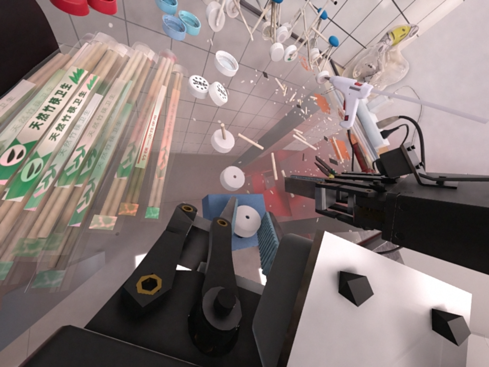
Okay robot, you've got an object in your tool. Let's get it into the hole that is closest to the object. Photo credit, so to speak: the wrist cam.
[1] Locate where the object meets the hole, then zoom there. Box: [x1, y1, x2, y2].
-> [200, 170, 300, 270]
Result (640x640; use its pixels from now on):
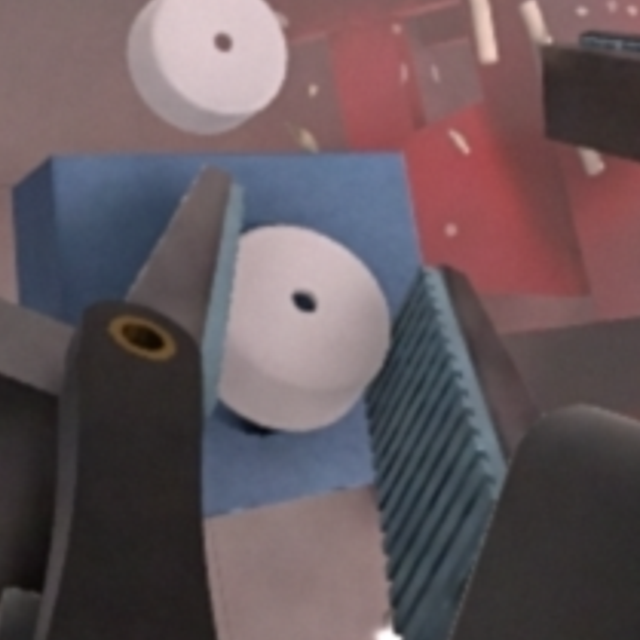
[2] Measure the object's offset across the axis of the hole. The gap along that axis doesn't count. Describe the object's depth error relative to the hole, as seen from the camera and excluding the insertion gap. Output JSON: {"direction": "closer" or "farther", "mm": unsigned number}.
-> {"direction": "closer", "mm": 2.5}
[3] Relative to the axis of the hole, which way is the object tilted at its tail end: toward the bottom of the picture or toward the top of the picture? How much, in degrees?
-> Up, 25 degrees
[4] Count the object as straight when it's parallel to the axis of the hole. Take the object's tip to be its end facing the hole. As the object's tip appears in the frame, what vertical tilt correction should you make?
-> Tip tilted up
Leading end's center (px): [278, 340]
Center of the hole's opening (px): [268, 325]
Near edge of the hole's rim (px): [174, 347]
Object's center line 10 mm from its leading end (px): [301, 305]
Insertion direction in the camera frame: [-0.49, 0.31, 0.82]
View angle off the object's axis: 38 degrees
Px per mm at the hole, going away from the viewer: 5.3
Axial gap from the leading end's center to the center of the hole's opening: 6.6 mm
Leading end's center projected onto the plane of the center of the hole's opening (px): [259, 344]
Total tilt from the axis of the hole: 25 degrees
